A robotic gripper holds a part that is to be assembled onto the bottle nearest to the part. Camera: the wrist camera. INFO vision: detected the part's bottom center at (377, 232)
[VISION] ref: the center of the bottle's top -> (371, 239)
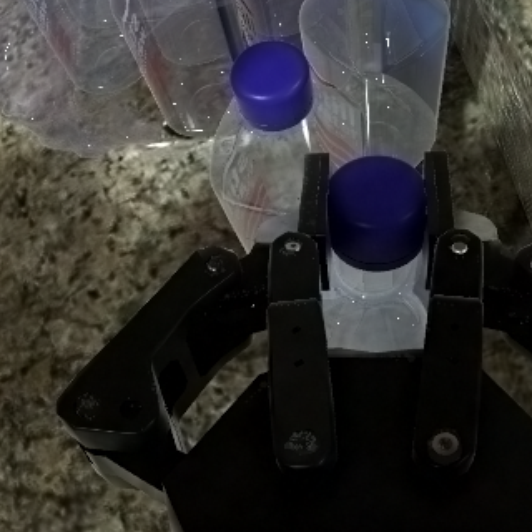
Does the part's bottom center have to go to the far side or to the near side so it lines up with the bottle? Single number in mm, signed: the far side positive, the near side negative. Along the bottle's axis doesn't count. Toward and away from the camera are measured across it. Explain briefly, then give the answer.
Bottom at (377, 232), bottle at (371, 239)
Gap along the axis ≈ 6.2 mm
Pushed straight on, it lands at (377, 240)
Its miss has a component of 1.6 px to the near side
Scale that way ≈ 3.0 px/mm
Offset = 1.6 / 3.0 = 0.5 mm
So: 0.5
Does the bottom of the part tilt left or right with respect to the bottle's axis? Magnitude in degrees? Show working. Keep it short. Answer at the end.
Bottom at (377, 232)
20 mm back along its center line: (376, 187)
If it were straight, that would be at (376, 204)
The difference has a component of 0.1 px left
At about 3.65 px/mm, that's 0.1 / 3.65 = 0.0 mm
Its back end leans asin(0.0 / 20) = 0° that way
So: 0°
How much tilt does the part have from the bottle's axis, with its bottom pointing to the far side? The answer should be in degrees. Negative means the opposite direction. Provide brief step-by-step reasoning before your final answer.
If it were straight, the part would be seen about 23° from end-on
It's seen about 39° from end-on
Its back end leans 39 - 23 = 16° to the far side, so its bottom points to the near side
So: -16
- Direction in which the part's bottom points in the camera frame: [0.01, 0.64, 0.77]
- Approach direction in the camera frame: [0.00, 0.40, 0.91]
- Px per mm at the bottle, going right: 3.2
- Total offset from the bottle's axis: 1.9 mm
